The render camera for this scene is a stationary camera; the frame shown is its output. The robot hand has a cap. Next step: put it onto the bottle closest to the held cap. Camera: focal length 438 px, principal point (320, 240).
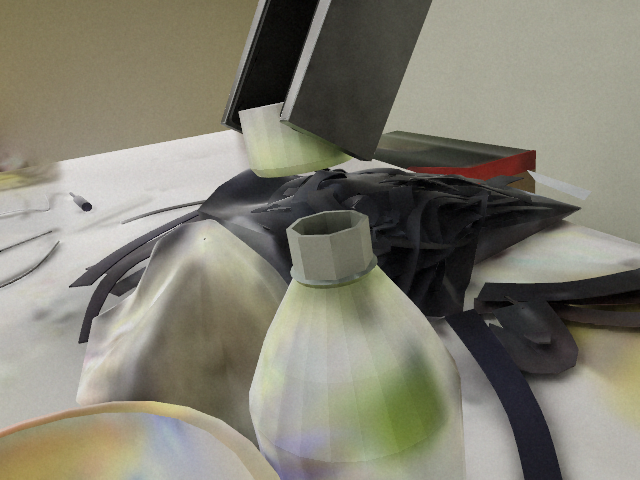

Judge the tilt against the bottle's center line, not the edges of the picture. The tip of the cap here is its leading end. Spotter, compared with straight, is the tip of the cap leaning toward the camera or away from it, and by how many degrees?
Toward the camera, 2°

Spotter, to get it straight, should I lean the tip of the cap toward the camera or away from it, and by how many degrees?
Away from the camera, 2°

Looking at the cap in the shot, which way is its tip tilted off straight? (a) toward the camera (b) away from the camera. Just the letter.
a

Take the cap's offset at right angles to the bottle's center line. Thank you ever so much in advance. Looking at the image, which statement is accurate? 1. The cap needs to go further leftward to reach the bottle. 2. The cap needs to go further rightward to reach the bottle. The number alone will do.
2

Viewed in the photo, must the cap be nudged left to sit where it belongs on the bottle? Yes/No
No

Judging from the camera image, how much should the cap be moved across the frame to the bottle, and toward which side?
3.3 mm toward the right

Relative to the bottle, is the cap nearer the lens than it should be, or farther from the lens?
Nearer

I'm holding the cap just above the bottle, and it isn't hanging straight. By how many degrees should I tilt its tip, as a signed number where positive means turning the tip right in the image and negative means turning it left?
-2°

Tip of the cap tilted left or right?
Right
